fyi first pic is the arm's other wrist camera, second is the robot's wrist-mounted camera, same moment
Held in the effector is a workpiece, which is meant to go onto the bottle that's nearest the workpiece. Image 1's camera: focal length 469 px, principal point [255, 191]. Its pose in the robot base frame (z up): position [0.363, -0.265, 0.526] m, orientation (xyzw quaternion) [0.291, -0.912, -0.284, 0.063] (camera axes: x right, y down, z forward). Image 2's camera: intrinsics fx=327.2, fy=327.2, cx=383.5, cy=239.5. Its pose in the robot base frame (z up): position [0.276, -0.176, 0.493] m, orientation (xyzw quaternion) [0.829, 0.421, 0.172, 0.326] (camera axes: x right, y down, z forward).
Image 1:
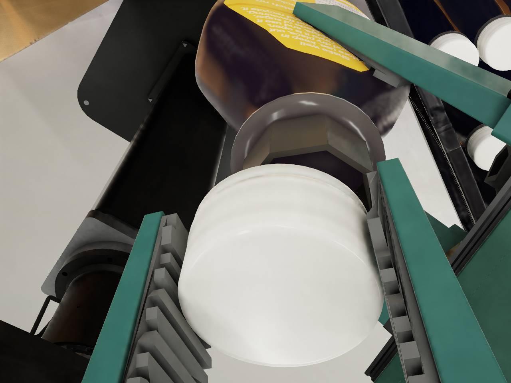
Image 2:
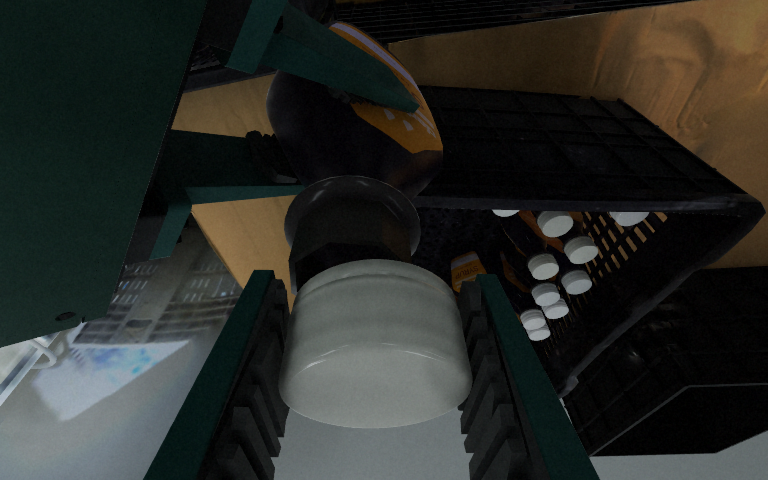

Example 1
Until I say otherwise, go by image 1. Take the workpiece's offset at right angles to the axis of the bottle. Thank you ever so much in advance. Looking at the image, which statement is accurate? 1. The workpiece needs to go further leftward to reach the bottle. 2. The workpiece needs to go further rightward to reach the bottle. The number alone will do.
2
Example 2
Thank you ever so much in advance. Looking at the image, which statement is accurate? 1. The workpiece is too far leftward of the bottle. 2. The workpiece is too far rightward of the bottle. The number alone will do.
1
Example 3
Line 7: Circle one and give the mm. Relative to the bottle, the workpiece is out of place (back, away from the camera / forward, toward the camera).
Back, away from the camera, 1.4 mm
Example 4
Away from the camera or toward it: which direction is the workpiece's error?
Away from the camera.
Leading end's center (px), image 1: [281, 238]
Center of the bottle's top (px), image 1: [308, 207]
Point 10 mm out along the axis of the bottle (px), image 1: [310, 235]
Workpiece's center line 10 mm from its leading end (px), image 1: [280, 272]
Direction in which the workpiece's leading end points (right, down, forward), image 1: [0.06, -0.57, 0.82]
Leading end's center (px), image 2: [375, 313]
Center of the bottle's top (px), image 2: [350, 282]
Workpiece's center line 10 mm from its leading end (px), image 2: [375, 354]
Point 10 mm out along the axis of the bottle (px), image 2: [348, 316]
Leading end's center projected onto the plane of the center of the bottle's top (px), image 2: [375, 283]
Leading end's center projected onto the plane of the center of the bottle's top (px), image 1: [281, 212]
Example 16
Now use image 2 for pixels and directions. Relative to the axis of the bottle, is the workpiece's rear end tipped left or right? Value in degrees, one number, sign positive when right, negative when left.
1
